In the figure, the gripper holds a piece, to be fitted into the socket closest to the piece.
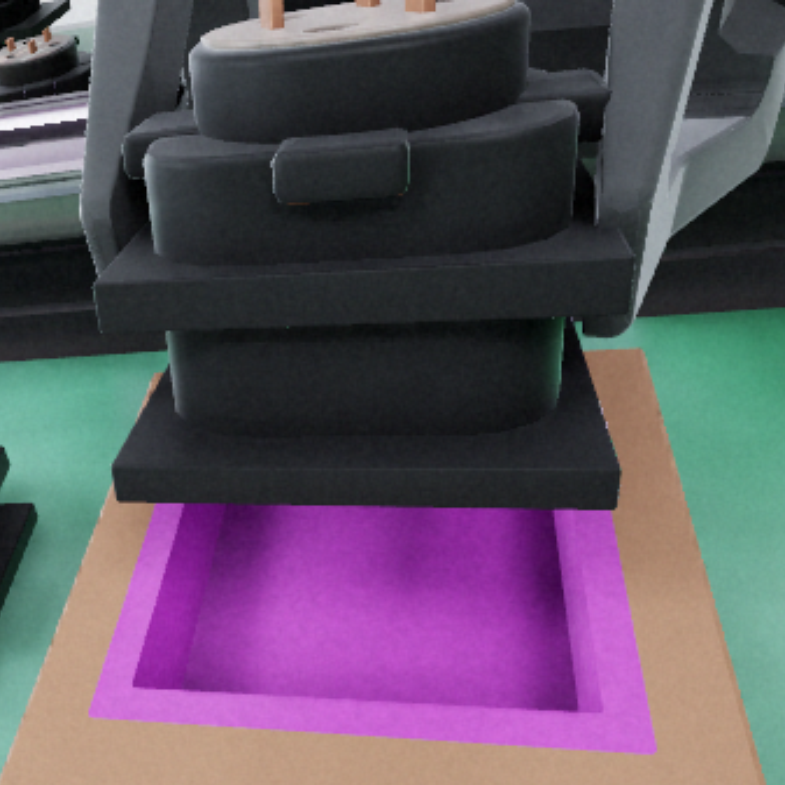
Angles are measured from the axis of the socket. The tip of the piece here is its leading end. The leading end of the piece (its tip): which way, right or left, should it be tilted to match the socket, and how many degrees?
Right, 3°
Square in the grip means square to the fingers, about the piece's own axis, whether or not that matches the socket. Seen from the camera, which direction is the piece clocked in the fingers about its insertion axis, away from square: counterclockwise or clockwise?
counterclockwise
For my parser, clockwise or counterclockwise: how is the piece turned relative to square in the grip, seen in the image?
counterclockwise
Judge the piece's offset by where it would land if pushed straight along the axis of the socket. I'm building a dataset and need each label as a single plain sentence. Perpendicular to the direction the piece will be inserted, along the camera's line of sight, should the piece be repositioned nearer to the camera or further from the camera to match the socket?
It should be repositioned nearer to the camera.
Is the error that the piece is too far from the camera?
Yes
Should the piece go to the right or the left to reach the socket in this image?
The left
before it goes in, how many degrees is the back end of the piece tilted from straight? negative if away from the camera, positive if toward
-10°
